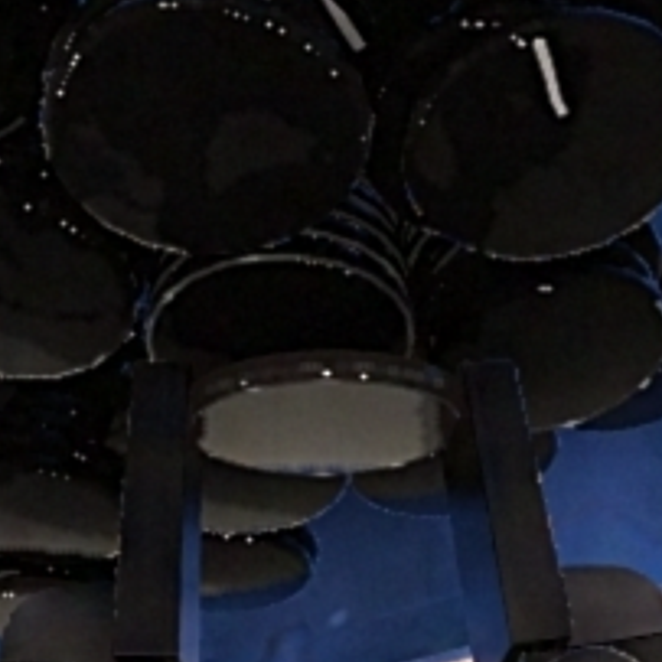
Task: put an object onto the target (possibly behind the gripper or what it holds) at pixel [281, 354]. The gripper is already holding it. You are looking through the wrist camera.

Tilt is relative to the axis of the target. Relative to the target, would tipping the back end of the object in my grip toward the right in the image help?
Yes
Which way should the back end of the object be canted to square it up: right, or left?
It should be canted right.
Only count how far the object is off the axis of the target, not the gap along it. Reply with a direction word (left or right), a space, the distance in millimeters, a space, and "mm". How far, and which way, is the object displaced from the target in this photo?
right 5.3 mm
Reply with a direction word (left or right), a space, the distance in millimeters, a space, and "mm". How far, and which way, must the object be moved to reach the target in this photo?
left 5.3 mm
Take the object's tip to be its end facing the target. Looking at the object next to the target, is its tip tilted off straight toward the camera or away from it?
Its tip is tilted off toward the camera.
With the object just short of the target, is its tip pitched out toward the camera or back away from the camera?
Out toward the camera
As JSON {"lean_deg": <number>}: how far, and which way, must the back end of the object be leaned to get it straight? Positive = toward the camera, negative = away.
{"lean_deg": 13}
